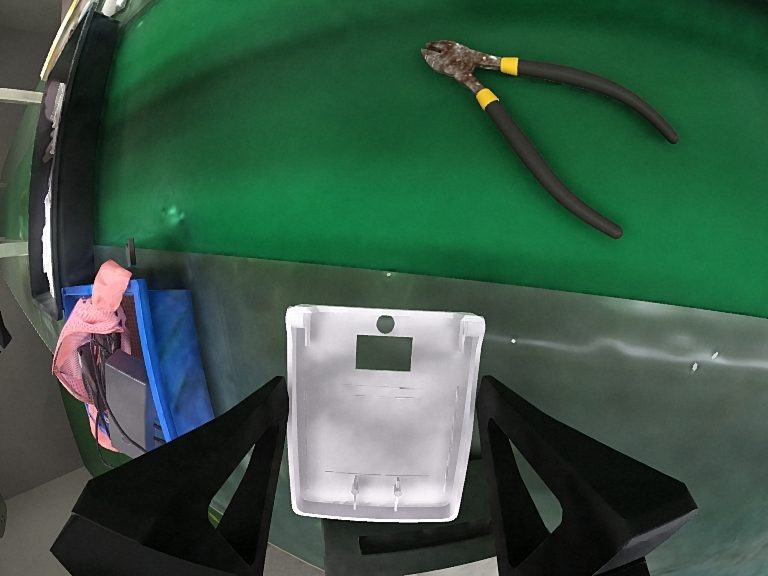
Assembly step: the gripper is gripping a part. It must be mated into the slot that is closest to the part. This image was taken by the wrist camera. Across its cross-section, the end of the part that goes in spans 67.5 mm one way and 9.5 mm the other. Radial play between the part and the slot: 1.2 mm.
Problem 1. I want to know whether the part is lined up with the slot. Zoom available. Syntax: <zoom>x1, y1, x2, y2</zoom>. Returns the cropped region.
<zoom>100, 136, 540, 576</zoom>
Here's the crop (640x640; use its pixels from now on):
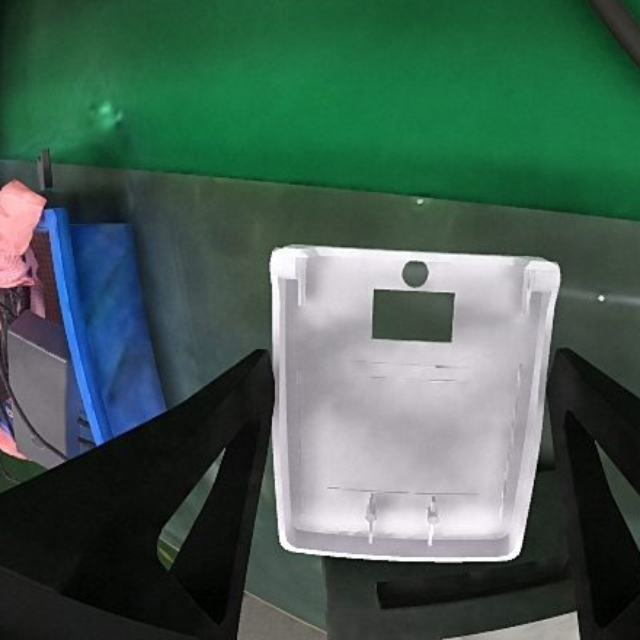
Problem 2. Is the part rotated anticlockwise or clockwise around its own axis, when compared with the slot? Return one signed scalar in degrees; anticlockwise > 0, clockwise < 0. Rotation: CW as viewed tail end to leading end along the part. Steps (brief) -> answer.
Across its leading end, its midline runs from (286, 541) to (513, 550)
Matched to the slot, that would run from (284, 553) to (507, 539)
So it's rolled about 10° clockwise
Answer: -10
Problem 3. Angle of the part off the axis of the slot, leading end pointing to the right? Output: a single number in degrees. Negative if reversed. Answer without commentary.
1
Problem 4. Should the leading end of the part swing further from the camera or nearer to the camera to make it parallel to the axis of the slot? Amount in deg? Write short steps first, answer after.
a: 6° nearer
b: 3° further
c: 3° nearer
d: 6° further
If it were straight, the part would be seen about 43° from end-on
It's seen about 49° from end-on
Its tail end leans 49 - 43 = 6° further from the camera, so its leading end points nearer to the camera
Answer: d
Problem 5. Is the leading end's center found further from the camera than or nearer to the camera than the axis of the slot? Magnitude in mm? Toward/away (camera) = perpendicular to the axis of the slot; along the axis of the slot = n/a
11.6 mm nearer
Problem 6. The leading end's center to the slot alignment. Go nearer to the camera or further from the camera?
Further
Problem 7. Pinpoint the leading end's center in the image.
(399, 551)
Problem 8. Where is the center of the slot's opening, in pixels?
(483, 583)
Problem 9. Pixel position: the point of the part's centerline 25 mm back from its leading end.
(403, 483)
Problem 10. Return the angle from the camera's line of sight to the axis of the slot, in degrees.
40
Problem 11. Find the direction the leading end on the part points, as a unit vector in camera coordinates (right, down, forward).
[-0.05, 1.00, 0.06]
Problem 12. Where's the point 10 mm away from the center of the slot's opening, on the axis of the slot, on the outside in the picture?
(488, 564)
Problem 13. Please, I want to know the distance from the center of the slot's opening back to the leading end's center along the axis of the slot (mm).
24.3
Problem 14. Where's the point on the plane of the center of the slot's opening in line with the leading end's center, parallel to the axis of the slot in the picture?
(396, 599)
